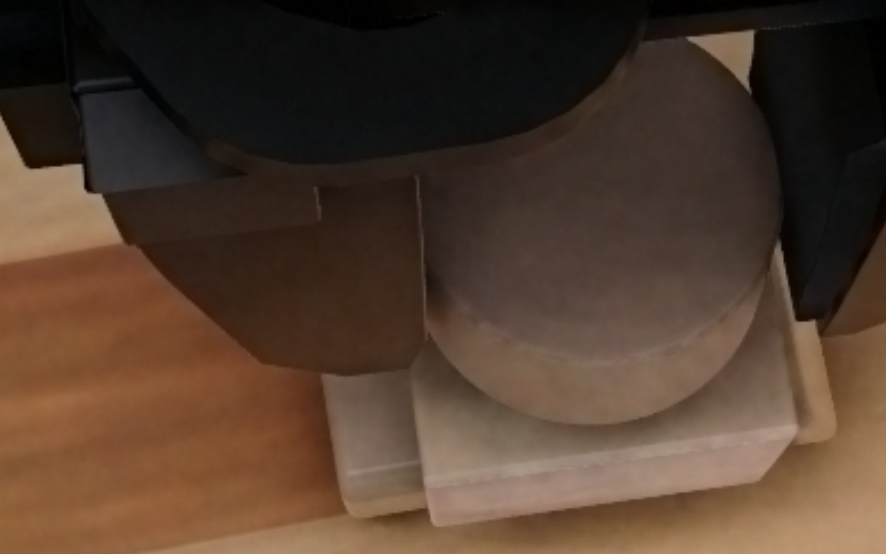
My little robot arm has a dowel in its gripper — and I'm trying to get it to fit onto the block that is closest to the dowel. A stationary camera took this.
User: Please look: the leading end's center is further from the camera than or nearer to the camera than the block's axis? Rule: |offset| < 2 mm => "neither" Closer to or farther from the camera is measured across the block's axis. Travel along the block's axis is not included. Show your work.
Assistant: Leading end at (587, 259), block at (585, 278)
Gap along the axis ≈ 2.9 mm
Pushed straight on, it lands at (586, 270)
Its miss has a component of 7.5 px further from the camera
Scale that way ≈ 12.28 px/mm
Offset = 7.5 / 12.28 = 0.6 mm
=> neither
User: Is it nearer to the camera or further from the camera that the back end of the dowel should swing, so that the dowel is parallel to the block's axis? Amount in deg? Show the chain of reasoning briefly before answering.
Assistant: Leading end at (587, 259)
10 mm back along its center line: (592, 208)
If it were straight, that would be at (590, 215)
The difference has a component of 7.6 px further from the camera
At about 13.13 px/mm, that's 7.6 / 13.13 = 0.6 mm
Its back end leans asin(0.6 / 10) = 3° that way, so its leading end points nearer to the camera
=> 3 degrees nearer
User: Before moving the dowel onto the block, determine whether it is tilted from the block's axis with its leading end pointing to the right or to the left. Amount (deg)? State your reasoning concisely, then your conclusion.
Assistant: Leading end at (587, 259)
10 mm back along its center line: (592, 208)
If it were straight, that would be at (590, 215)
The difference has a component of 1.8 px to the right
At about 13.85 px/mm, that's 1.8 / 13.85 = 0.1 mm
Its back end leans asin(0.1 / 10) = 1° that way, so its leading end points to the left
=> 1 degree left
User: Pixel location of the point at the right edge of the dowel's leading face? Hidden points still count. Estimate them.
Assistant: (762, 273)
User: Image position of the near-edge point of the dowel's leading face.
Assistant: (574, 427)
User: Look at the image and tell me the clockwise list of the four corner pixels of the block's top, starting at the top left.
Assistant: (372, 123), (740, 78), (803, 436), (422, 489)
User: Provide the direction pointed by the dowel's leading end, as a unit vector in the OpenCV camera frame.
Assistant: [-0.09, 0.28, 0.96]
